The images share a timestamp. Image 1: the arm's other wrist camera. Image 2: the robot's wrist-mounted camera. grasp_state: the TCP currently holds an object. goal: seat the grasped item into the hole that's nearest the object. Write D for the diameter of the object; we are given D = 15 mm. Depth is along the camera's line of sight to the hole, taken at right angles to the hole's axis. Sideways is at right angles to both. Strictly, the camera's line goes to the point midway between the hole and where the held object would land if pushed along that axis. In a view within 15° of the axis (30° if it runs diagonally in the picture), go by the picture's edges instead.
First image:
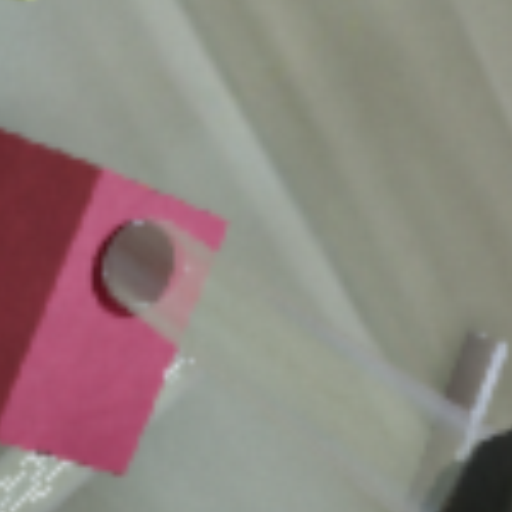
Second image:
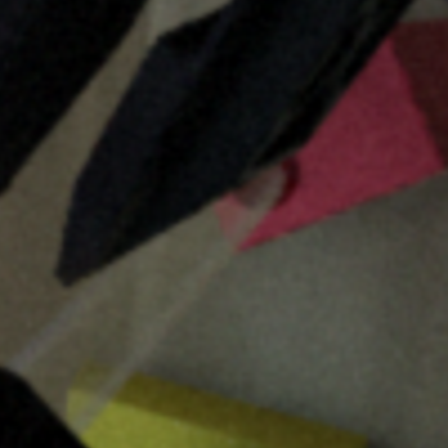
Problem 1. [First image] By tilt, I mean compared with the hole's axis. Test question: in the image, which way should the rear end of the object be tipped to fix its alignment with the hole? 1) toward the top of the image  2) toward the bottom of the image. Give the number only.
1
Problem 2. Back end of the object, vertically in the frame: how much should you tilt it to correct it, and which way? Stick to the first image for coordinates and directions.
5°, up
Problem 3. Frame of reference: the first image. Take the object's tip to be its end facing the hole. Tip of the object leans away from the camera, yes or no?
Yes
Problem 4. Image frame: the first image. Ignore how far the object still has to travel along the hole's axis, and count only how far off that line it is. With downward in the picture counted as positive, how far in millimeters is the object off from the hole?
-1.6 mm
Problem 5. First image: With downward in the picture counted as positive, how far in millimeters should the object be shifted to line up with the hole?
+1.6 mm
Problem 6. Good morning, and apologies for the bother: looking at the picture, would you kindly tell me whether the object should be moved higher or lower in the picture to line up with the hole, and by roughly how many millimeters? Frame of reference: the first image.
Lower, by 1.6 mm
